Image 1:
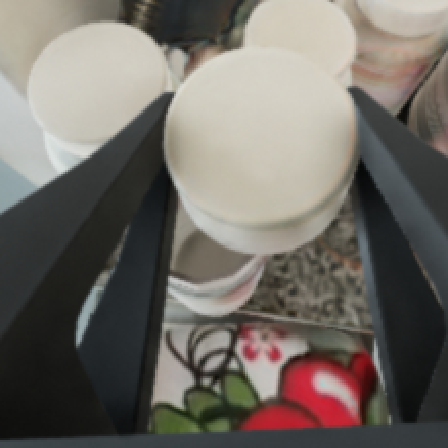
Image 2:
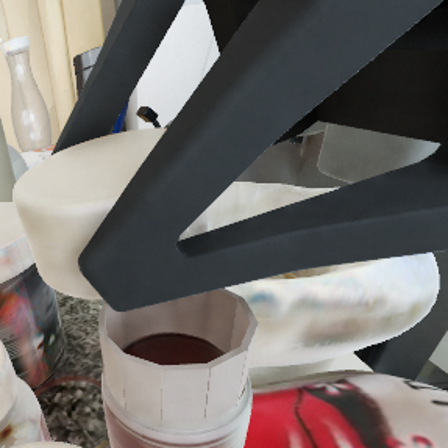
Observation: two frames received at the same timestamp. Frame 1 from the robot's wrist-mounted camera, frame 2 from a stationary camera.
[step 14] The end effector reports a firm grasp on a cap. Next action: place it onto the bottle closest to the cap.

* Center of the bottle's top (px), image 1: [203, 209]
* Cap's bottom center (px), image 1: [263, 166]
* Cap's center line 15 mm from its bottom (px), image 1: [262, 140]
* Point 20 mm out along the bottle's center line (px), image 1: [198, 188]
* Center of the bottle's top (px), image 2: [171, 316]
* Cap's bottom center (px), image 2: [116, 250]
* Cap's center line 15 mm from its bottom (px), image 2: [107, 192]
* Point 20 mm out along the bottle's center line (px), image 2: [172, 237]
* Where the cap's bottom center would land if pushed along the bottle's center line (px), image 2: [120, 293]
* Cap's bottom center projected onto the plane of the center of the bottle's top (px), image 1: [261, 181]

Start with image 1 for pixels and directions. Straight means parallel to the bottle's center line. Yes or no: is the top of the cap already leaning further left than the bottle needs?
yes

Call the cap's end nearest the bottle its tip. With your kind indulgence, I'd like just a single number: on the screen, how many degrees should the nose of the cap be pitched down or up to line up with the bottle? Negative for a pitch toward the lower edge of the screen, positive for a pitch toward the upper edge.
+4°

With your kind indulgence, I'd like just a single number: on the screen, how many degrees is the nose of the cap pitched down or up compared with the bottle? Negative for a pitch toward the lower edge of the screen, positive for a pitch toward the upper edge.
-4°

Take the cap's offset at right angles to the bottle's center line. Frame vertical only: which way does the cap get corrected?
Toward the bottom

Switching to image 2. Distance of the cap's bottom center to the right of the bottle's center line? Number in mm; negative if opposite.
-11.8

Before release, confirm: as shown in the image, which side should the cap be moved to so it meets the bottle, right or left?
Right
